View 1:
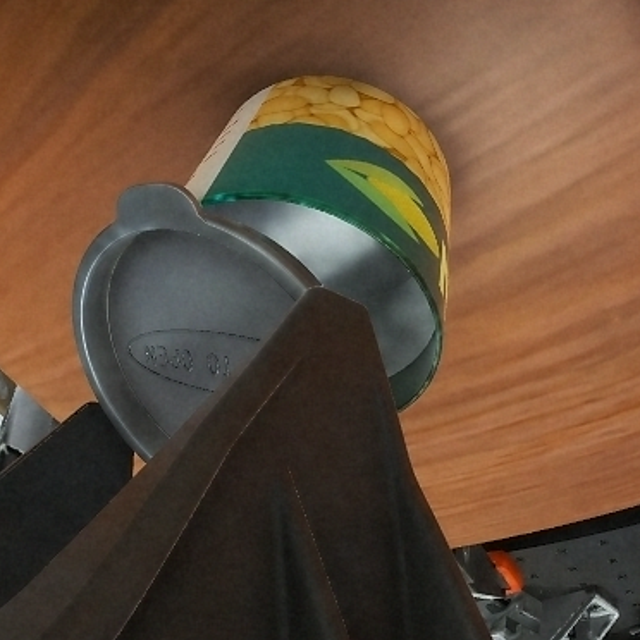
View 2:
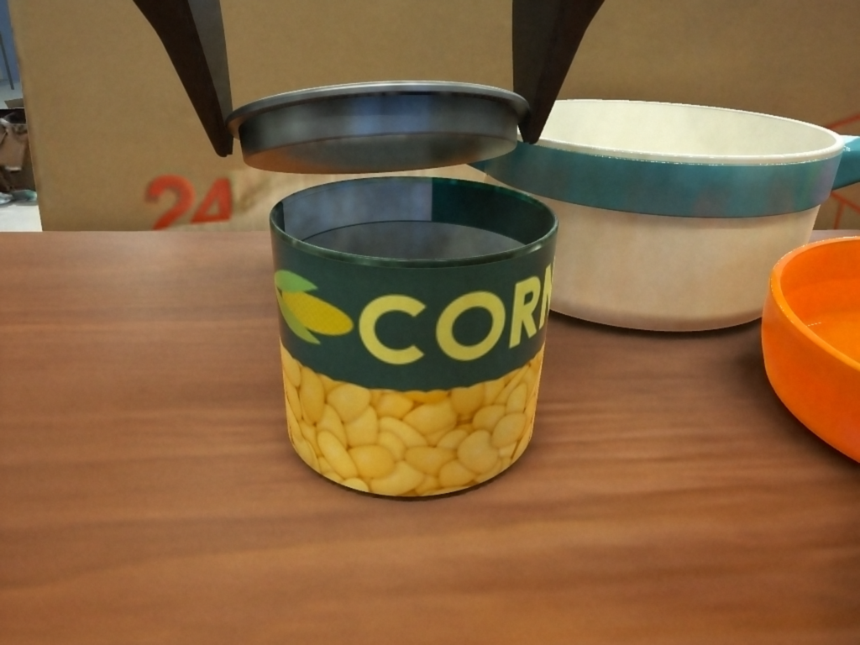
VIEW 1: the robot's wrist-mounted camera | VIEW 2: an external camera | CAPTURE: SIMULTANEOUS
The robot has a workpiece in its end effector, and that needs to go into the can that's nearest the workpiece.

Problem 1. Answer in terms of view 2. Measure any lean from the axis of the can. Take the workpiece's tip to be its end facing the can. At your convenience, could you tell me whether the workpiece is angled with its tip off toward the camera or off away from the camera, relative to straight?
Toward

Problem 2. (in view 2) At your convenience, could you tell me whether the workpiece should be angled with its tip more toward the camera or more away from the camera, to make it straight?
Away

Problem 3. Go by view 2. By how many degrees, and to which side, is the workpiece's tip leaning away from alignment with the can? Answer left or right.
4.3 degrees, right

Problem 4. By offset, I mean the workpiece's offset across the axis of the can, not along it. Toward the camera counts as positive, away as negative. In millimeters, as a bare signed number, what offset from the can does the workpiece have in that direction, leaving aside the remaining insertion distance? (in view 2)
-5.2

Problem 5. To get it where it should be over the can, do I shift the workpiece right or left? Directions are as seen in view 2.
right

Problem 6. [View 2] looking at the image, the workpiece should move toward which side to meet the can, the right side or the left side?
the right side

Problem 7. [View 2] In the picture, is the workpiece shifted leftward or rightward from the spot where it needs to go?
It's shifted leftward.
